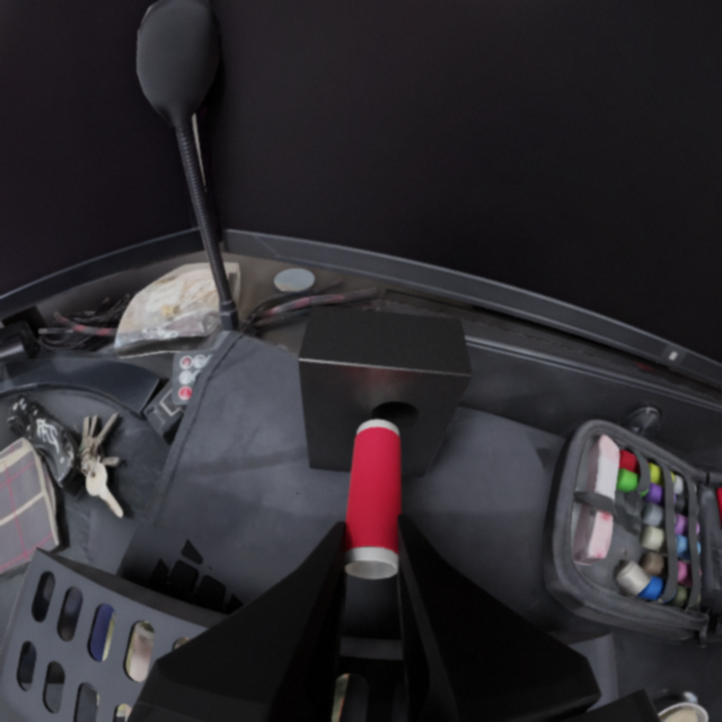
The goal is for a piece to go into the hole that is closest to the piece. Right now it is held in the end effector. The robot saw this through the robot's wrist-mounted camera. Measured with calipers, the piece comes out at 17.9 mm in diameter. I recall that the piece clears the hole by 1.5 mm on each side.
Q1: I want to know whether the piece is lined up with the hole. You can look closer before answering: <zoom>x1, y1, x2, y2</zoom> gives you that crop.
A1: <zoom>250, 330, 510, 590</zoom>
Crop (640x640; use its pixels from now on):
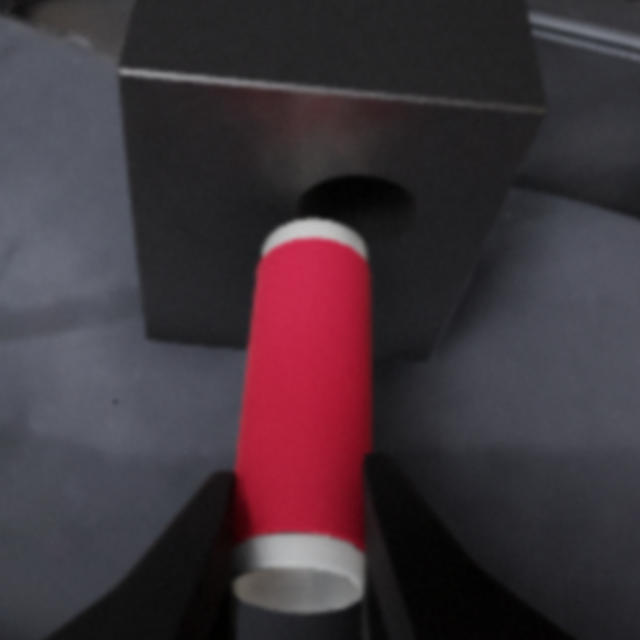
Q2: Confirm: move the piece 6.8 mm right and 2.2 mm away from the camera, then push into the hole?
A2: Not yet. Tilt the piece's tail end 11 degrees away from the camera, pivoting on its leading end. Then make that move, and push it straight in.
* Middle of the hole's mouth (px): [356, 212]
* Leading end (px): [315, 254]
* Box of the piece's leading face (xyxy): [262, 216, 367, 289]
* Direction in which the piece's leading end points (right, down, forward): [0.07, -0.57, 0.82]
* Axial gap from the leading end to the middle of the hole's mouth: 10.0 mm
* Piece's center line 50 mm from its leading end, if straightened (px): [299, 562]
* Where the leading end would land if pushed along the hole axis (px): [317, 204]
